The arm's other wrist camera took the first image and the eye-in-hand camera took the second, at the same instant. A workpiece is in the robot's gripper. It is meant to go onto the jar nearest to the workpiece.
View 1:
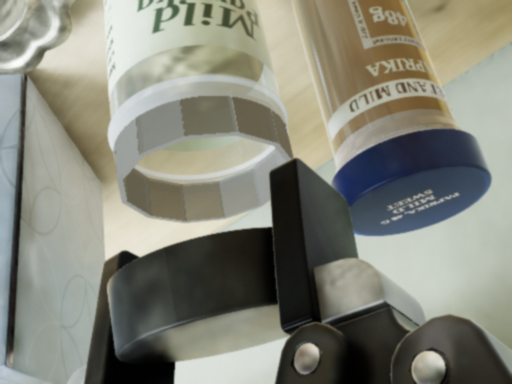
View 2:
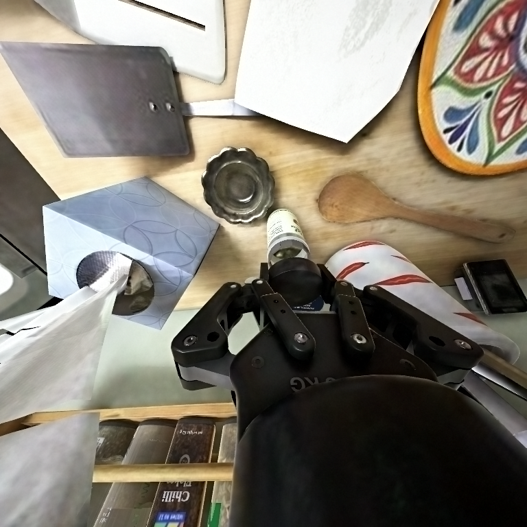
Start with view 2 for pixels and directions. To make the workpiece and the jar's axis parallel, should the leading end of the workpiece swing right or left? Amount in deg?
left, 1.0°
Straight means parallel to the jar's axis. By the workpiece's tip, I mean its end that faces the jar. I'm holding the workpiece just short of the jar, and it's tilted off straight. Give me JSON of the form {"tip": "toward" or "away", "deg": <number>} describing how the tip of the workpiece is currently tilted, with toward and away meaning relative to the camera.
{"tip": "toward", "deg": 4.4}
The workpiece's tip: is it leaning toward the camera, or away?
toward
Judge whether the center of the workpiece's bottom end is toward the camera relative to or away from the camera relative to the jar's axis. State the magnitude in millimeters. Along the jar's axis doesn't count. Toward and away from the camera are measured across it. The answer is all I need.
toward, 0.2 mm
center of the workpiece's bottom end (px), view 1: (219, 270)
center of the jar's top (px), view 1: (207, 183)
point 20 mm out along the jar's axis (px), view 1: (218, 256)
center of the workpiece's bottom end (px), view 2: (292, 278)
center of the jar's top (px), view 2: (289, 263)
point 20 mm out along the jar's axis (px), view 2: (292, 275)
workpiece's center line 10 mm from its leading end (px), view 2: (293, 286)
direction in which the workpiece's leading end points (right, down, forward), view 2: [0.00, -0.66, 0.75]
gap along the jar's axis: 23.5 mm
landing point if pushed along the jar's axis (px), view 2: (289, 263)
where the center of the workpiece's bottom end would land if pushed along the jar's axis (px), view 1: (206, 183)
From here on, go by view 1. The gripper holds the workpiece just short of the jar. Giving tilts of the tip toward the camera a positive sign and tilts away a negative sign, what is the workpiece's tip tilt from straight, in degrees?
+3.4°
